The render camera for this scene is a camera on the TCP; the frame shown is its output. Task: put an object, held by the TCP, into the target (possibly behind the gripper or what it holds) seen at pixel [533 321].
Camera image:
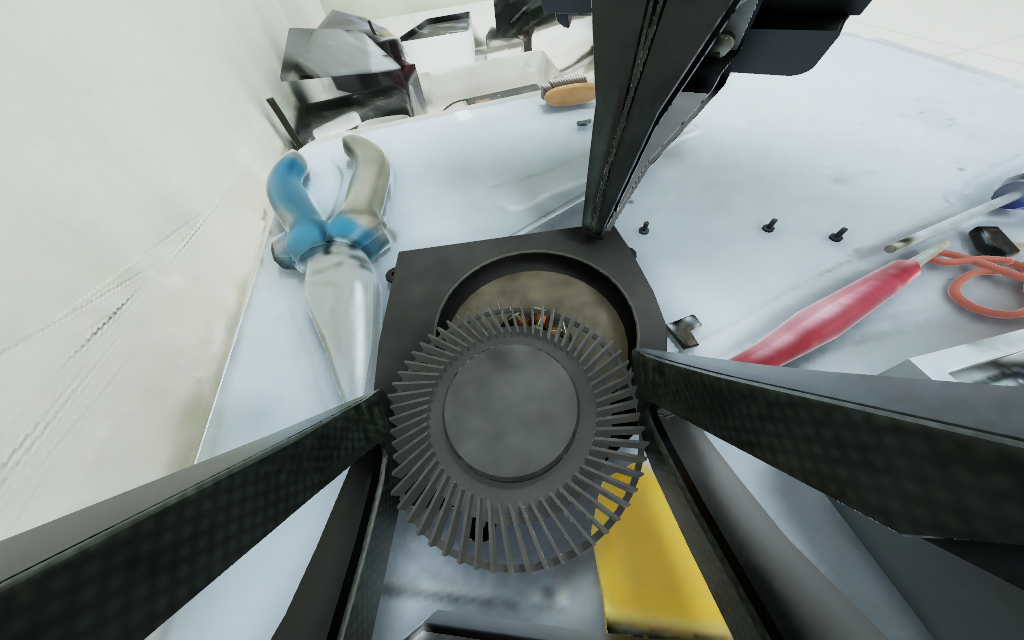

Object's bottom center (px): [512, 410]
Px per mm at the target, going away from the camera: 2.8
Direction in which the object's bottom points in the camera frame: [0.10, 0.56, 0.82]
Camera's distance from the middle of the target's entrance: 9.2 cm
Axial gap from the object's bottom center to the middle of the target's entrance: 6 mm
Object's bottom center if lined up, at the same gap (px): [532, 310]
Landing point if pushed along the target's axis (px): [514, 417]

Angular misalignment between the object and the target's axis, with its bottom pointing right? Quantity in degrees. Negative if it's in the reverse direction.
1

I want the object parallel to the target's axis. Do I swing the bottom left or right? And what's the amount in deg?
1 degree left

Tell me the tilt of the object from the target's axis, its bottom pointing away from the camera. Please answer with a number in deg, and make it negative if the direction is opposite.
-1

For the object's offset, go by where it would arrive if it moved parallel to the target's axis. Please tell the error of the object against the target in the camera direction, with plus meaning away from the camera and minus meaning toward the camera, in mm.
-28 mm

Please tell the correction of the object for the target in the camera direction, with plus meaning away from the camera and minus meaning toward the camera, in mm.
+28 mm

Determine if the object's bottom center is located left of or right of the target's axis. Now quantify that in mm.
8 mm left

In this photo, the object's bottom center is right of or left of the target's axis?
Left
